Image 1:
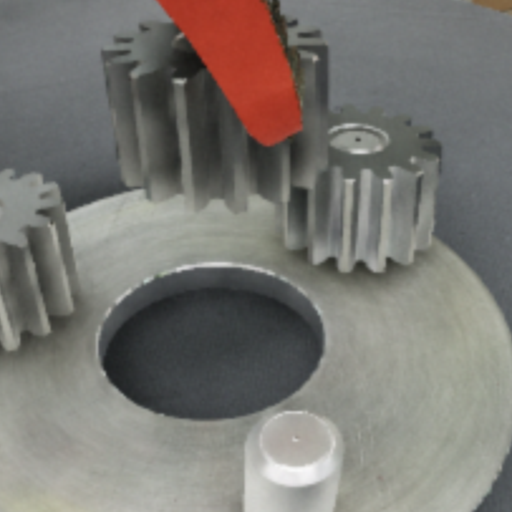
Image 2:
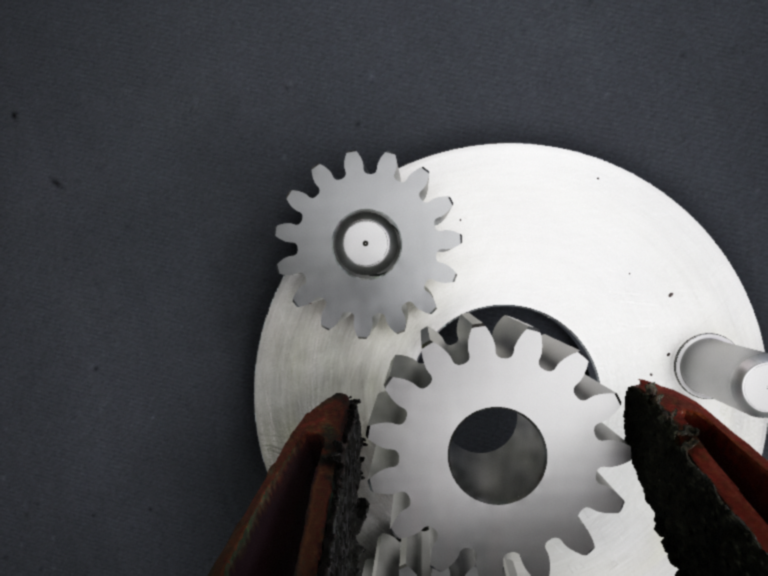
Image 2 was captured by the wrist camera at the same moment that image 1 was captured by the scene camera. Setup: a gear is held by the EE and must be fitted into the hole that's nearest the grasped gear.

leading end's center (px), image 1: (222, 158)
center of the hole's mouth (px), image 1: (210, 332)
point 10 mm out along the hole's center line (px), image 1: (208, 296)
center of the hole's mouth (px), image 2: (503, 399)
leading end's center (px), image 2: (479, 415)
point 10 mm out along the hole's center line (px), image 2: (509, 409)
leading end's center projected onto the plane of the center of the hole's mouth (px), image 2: (465, 379)
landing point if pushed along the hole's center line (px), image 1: (231, 300)
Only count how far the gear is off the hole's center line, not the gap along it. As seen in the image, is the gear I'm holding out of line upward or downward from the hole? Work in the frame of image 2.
upward
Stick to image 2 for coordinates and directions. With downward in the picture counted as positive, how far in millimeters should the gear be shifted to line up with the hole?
+5.5 mm
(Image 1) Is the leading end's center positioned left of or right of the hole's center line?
right
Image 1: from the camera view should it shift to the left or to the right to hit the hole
to the left
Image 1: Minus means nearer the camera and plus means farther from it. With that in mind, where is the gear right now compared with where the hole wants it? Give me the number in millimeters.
+10.6 mm
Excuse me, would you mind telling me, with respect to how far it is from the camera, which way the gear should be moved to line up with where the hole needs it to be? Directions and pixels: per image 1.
Nearer the camera
